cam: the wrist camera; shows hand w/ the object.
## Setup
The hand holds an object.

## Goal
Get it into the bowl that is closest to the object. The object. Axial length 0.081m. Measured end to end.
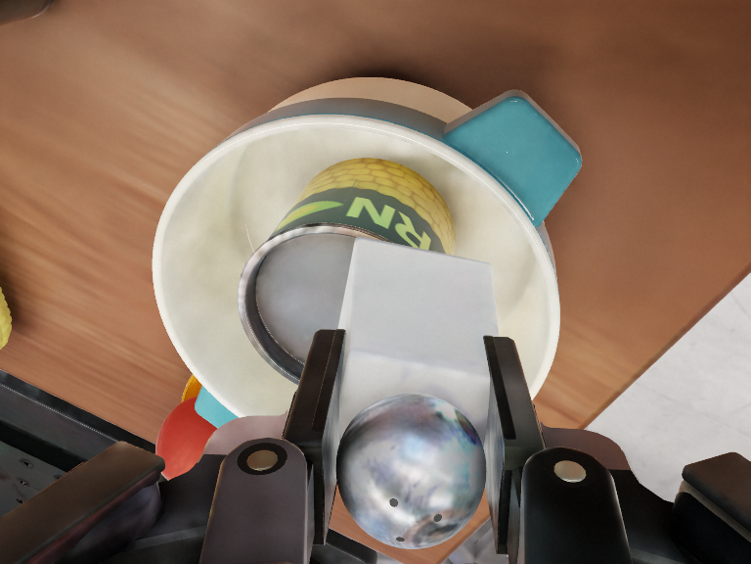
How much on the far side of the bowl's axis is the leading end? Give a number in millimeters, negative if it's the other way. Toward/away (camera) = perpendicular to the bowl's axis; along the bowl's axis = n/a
-19.7
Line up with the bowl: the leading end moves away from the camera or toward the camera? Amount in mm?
away, 19.7 mm
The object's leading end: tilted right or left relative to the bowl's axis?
left
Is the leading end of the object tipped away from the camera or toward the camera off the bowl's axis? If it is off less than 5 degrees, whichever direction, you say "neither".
away
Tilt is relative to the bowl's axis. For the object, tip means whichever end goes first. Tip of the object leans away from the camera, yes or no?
Yes
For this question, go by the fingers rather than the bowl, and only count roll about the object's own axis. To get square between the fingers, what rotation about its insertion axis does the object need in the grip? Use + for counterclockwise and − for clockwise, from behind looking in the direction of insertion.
11°
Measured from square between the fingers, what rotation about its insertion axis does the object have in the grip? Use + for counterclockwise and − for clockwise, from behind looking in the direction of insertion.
-11°
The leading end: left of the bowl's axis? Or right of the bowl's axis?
right
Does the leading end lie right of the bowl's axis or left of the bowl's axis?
right
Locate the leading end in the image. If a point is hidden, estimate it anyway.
(410, 304)
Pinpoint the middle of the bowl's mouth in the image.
(345, 322)
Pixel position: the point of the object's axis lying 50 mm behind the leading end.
(410, 408)
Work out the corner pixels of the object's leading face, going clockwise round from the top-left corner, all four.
(356, 234), (492, 262), (461, 368), (334, 343)
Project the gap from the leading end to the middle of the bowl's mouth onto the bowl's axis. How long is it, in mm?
8.5 mm
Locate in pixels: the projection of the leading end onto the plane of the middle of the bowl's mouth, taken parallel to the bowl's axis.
(415, 287)
